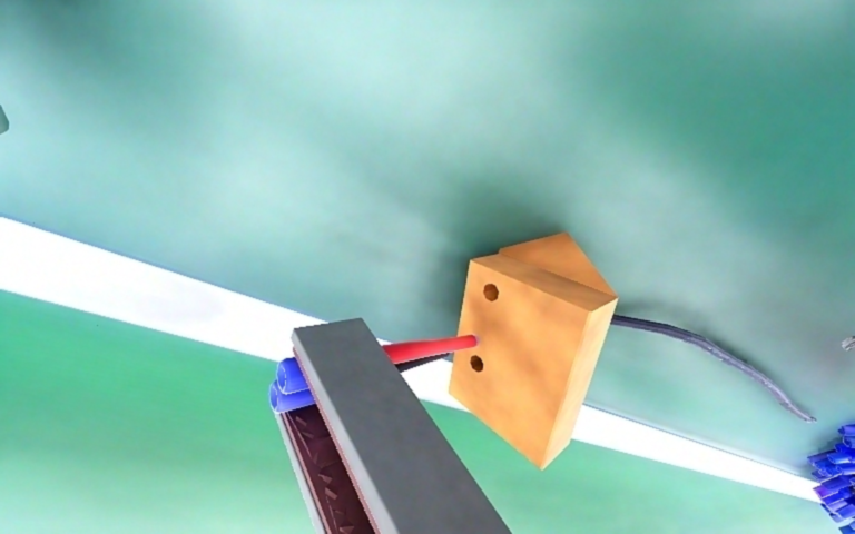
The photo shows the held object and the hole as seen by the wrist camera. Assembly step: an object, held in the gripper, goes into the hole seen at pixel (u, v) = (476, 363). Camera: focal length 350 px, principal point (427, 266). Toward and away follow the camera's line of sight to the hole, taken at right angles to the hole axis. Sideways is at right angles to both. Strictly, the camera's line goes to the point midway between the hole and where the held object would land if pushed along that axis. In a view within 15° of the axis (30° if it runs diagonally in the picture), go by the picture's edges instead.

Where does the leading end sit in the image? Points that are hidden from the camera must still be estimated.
(477, 339)

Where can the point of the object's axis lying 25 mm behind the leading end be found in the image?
(431, 350)

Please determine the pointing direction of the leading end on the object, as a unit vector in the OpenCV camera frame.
[0.75, -0.01, 0.67]

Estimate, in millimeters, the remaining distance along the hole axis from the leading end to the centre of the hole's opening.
2 mm

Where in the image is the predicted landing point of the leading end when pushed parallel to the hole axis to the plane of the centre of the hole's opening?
(479, 338)

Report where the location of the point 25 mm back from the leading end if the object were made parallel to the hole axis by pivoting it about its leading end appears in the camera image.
(431, 359)

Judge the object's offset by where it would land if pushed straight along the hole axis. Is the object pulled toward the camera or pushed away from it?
pulled

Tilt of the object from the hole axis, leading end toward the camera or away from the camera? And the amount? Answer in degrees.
4 degrees away

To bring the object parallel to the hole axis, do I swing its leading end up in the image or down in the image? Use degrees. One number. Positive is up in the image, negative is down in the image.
7
